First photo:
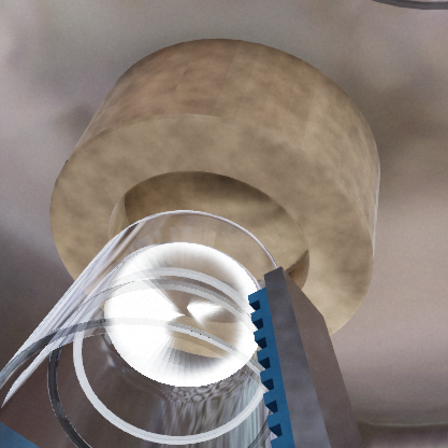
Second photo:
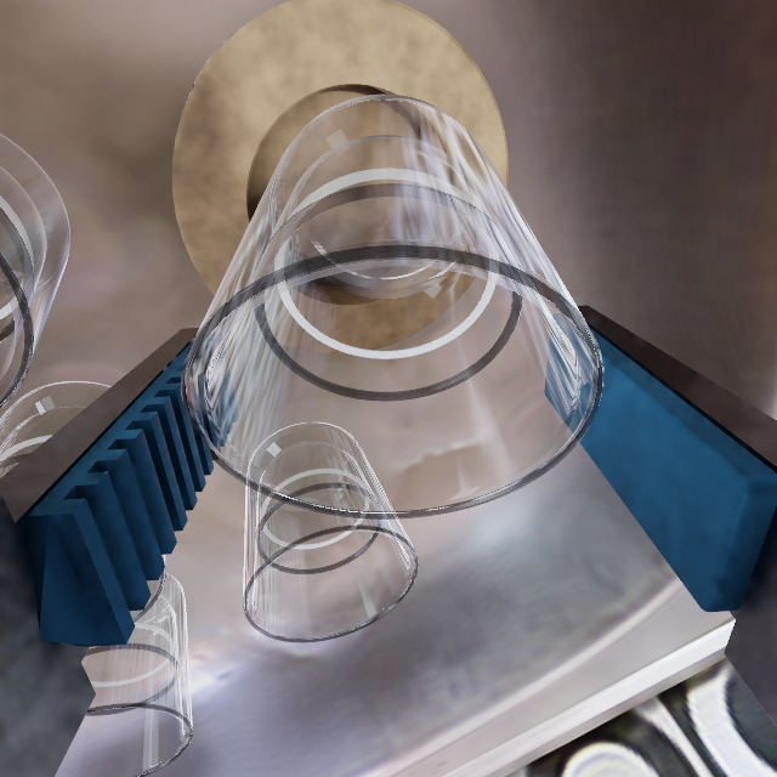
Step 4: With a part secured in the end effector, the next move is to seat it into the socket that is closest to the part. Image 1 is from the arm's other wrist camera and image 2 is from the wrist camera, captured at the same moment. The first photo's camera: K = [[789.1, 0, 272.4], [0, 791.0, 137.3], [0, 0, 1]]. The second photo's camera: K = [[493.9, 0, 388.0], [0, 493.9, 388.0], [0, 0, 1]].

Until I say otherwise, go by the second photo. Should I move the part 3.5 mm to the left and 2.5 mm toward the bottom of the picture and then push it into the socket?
No. Tilt the part's back end 15° to the right and 14° toward the top of the picture, pivoting on its leading end. Then make that move, and guide it straight in.
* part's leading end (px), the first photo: (189, 299)
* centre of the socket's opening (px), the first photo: (207, 252)
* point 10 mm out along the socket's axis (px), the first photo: (198, 281)
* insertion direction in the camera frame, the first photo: [0.16, -0.58, 0.80]
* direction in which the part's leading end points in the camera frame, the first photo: [0.03, -0.28, 0.96]
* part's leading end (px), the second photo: (384, 208)
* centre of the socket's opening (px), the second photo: (355, 207)
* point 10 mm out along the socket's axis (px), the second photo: (366, 218)
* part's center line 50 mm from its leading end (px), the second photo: (391, 371)
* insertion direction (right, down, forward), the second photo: [-0.29, -0.54, 0.79]
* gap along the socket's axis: 12.5 mm
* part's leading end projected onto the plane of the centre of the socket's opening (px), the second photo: (369, 195)
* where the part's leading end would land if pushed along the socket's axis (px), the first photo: (200, 262)
